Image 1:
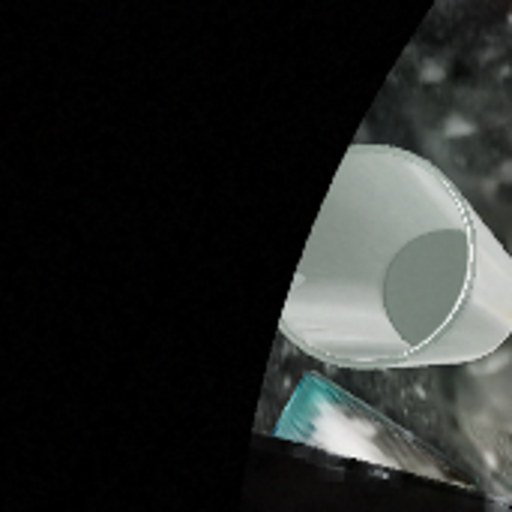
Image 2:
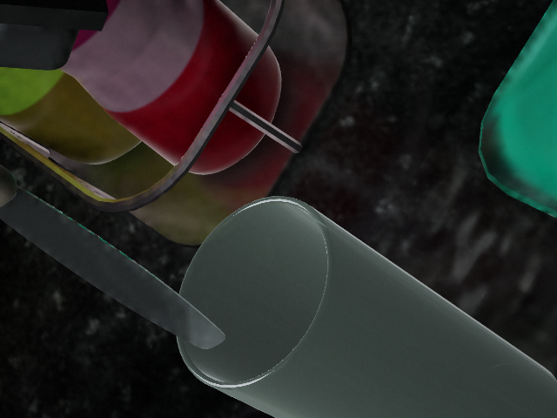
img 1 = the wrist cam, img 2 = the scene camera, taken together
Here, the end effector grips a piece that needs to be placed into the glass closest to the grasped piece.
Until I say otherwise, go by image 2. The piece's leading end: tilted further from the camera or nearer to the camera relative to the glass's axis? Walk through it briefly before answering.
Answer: If it were straight, the piece would be seen about 47° from end-on
It's seen about 38° from end-on
Its rear end leans 47 - 38 = 9° nearer to the camera, so its leading end points further from the camera
Answer: further
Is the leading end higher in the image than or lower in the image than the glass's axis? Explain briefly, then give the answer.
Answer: Leading end at (217, 343), glass at (251, 290)
Gap along the axis ≈ 2.9 mm
Pushed straight in, it lands at (223, 346)
Its miss has a component of 63.0 px toward the bottom of the picture
Scale that way ≈ 3.09 px/mm
Offset = 63.0 / 3.09 = 20.4 mm
Answer: lower
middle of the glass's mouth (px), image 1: (358, 253)
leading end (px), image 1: (293, 273)
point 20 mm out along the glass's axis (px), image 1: (338, 246)
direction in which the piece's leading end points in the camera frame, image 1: [0.41, 0.04, 0.91]
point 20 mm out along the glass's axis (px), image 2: (211, 268)
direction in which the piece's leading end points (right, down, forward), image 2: [0.50, 0.38, 0.78]
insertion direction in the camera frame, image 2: [0.63, 0.38, 0.68]
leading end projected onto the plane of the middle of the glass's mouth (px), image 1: (296, 274)
